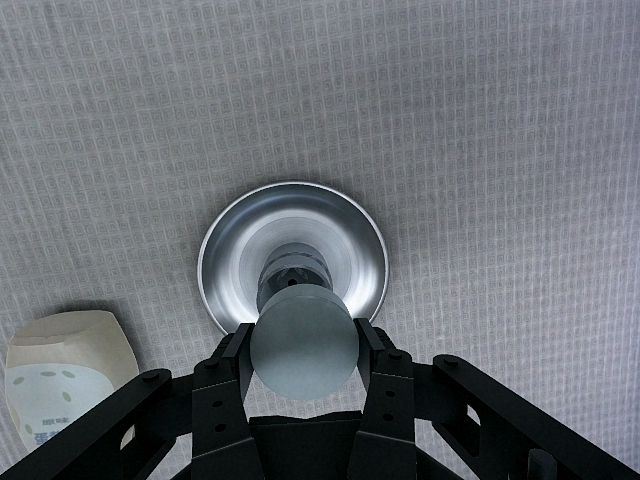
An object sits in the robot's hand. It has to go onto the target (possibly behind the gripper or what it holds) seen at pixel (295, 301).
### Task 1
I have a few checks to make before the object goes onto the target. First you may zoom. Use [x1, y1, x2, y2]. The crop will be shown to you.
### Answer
[190, 210, 370, 390]
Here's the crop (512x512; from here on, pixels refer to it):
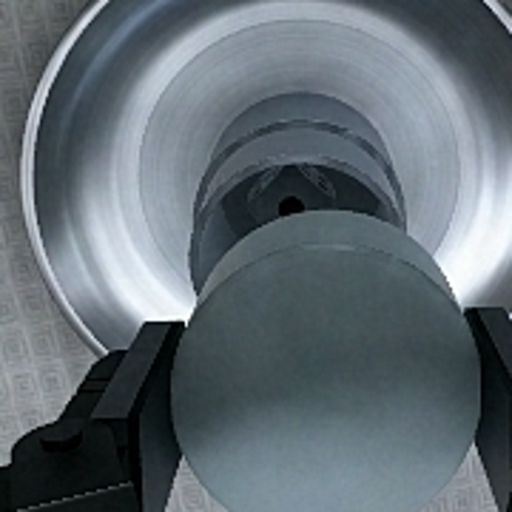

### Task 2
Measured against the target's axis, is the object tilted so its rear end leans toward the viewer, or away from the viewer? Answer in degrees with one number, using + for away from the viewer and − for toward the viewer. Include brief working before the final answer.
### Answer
If it were straight, the object would be seen about 29° from end-on
It's seen about 23° from end-on
Its rear end leans 29 - 23 = 6° toward the viewer, so its leading end points away from the viewer
Final answer: -6

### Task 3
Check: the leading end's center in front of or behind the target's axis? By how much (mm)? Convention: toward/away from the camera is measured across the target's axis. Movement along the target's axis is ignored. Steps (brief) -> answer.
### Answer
Leading end at (327,341), target at (300,259)
Gap along the axis ≈ 14.4 mm
Pushed straight on, it lands at (325,306)
Its miss has a component of 47.8 px away from the viewer
Scale that way ≈ 4.51 px/mm
Offset = 47.8 / 4.51 = 10.6 mm
Final answer: behind, 10.6 mm
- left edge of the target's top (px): (188,264)
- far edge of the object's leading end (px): (329,470)
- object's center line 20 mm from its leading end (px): (327,391)
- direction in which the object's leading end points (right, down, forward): [-0.06, -0.10, 0.99]
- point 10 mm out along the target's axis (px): (299,281)
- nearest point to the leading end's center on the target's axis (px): (299,291)
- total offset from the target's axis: 11.7 mm
